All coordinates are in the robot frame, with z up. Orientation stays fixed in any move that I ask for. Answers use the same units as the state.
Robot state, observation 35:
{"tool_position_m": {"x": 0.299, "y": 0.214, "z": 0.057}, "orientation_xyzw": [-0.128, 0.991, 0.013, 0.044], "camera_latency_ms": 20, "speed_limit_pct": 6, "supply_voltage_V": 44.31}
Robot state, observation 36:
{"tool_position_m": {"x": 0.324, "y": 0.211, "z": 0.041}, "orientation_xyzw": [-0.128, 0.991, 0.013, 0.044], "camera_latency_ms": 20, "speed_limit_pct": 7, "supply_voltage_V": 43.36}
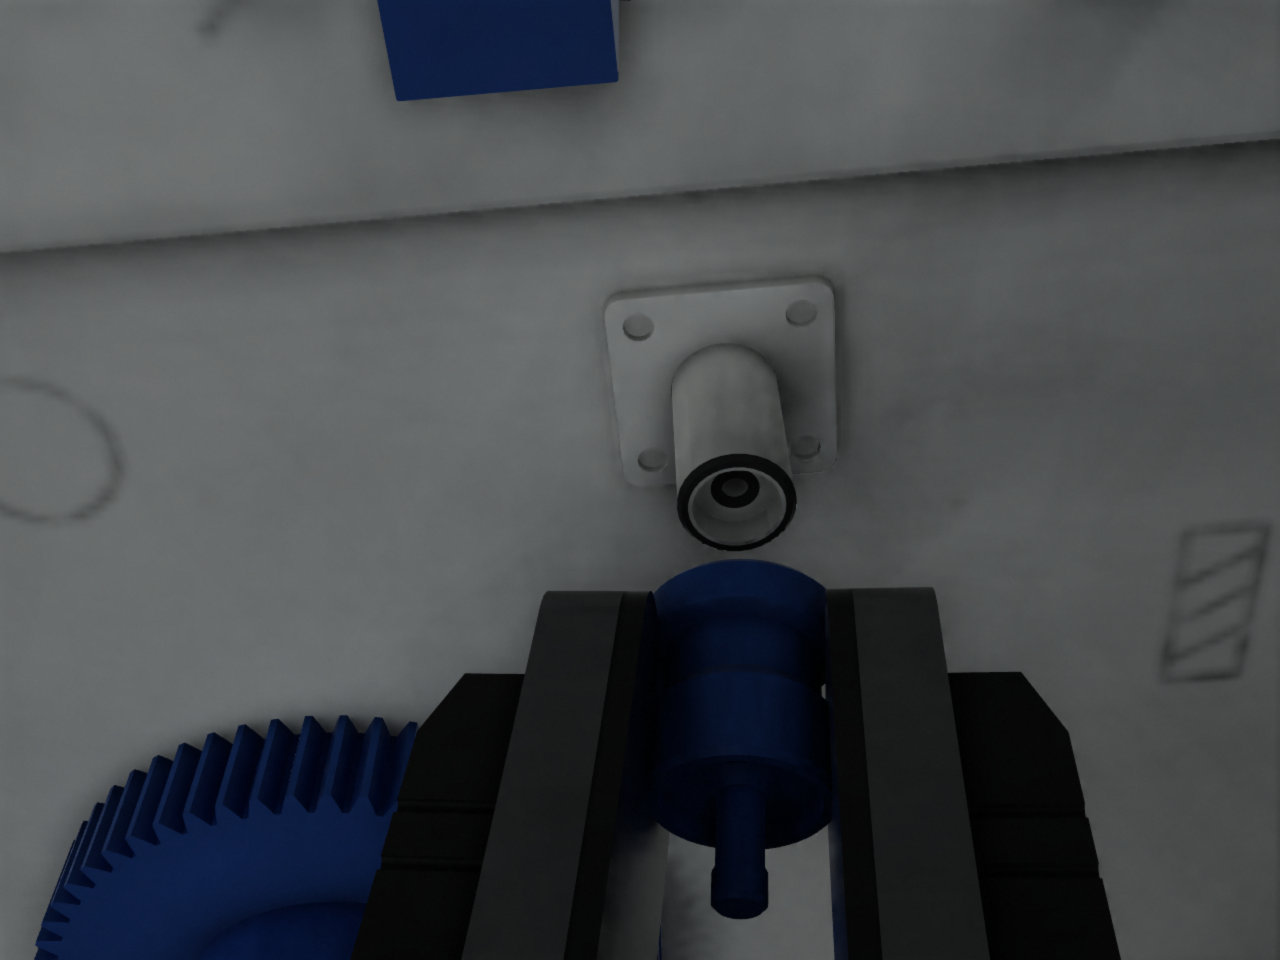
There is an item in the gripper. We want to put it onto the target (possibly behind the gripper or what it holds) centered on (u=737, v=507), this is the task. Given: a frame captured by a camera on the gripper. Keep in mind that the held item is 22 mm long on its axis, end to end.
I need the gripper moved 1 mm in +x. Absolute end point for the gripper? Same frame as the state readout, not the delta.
{"x": 0.325, "y": 0.211, "z": 0.041}
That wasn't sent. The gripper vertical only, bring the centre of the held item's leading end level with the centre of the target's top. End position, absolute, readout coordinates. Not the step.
{"x": 0.324, "y": 0.211, "z": 0.036}
